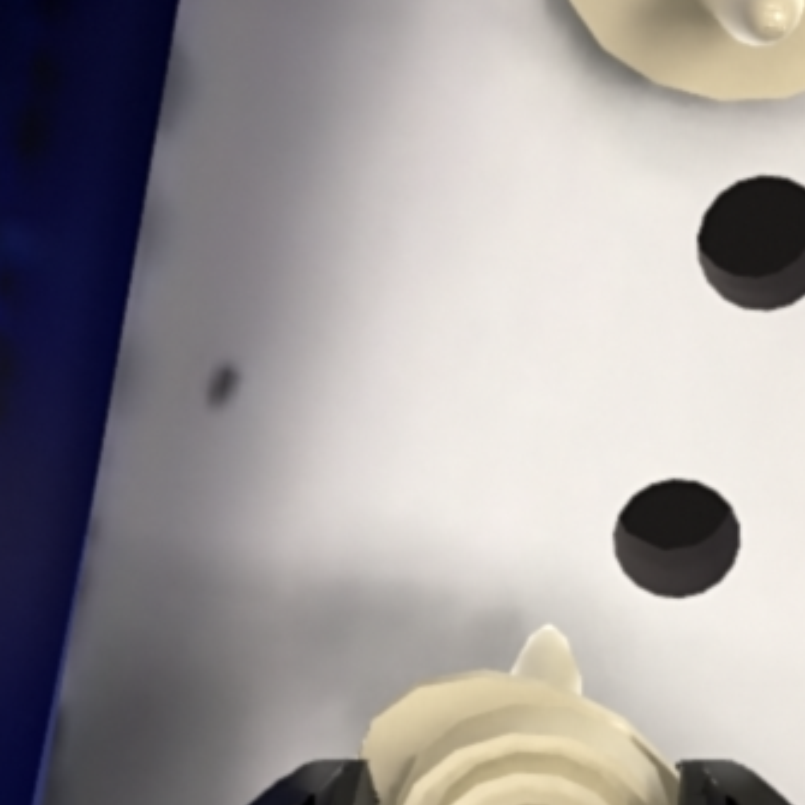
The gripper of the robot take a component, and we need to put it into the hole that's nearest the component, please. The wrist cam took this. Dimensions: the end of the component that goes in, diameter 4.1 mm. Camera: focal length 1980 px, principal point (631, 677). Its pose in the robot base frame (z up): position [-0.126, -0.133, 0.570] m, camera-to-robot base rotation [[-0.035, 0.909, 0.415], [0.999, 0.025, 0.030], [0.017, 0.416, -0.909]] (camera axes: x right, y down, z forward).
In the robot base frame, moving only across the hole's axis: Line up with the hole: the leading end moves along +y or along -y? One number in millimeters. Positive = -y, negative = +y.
-10.0
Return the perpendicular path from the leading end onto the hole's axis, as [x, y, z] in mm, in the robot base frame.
[-3.8, 10.0, 0.0]
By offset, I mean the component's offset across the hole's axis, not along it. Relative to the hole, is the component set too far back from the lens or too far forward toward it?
Too far back from the lens, 3.2 mm.
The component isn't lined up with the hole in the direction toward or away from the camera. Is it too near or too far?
Too far
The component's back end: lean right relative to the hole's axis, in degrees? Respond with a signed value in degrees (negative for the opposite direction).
0
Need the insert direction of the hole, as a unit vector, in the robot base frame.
[0.00, 0.00, -1.00]
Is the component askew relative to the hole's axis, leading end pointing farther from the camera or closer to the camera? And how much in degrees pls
Farther, 1°
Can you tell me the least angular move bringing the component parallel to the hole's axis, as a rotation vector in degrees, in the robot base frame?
[0, 1, 0]
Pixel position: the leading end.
(549, 623)
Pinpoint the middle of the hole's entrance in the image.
(677, 539)
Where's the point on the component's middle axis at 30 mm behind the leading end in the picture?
(536, 801)
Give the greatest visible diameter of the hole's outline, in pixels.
127 px
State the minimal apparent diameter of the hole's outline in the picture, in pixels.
119 px
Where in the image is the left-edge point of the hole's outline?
(612, 540)
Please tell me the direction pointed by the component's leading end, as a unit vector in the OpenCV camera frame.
[-0.01, -0.40, 0.92]
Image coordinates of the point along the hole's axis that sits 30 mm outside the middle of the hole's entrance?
(694, 699)
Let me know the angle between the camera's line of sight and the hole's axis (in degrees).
21°
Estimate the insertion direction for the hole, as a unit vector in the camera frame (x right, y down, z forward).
[-0.02, -0.42, 0.91]
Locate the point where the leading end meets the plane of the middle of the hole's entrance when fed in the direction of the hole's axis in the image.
(551, 579)
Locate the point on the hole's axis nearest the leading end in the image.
(681, 581)
